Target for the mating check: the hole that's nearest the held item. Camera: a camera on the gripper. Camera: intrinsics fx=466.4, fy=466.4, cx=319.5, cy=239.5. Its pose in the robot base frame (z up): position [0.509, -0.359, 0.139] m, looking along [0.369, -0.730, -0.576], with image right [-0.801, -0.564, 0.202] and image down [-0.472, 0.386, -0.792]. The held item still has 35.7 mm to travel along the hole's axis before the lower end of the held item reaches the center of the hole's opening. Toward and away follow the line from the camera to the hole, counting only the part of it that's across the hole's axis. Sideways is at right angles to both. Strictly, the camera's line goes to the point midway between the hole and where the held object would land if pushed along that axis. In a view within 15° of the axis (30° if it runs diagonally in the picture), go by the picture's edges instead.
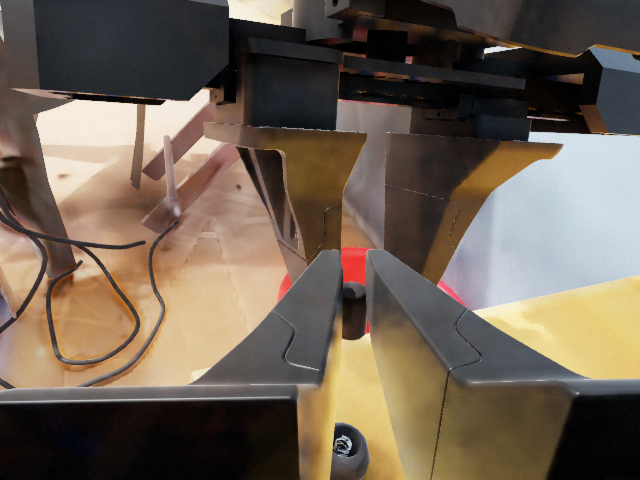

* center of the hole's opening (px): [345, 441]
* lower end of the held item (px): [350, 331]
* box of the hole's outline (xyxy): [329, 426, 360, 456]
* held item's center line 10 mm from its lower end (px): [351, 298]
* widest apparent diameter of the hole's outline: 33 px
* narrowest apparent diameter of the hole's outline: 28 px
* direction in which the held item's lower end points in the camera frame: [0.00, 0.88, 0.47]
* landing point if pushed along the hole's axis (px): [321, 413]
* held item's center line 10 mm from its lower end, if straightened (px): [360, 302]
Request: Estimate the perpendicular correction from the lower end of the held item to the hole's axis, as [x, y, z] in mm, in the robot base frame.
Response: [-10.1, 2.6, 0.0]
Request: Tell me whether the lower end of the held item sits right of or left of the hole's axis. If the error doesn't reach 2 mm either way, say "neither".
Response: left
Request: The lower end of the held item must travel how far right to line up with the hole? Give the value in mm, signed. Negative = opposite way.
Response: +9.1
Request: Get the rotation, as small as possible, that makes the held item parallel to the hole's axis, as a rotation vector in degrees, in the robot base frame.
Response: [0, -14, 0]
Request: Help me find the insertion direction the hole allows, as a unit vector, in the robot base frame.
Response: [0.00, 0.00, -1.00]
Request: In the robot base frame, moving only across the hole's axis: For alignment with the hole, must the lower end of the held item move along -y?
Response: no
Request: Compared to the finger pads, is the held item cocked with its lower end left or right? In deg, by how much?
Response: 0°
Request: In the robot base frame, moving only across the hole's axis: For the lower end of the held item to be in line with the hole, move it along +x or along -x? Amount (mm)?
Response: -x, 10.1 mm
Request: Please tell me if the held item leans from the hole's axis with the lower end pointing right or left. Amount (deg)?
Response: right, 14°
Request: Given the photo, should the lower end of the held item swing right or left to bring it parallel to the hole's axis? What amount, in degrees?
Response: left, 14°
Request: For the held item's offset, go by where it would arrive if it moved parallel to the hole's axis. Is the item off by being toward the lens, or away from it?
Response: Away from the lens, 5.1 mm.
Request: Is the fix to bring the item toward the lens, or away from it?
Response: Toward the lens, 5.1 mm.
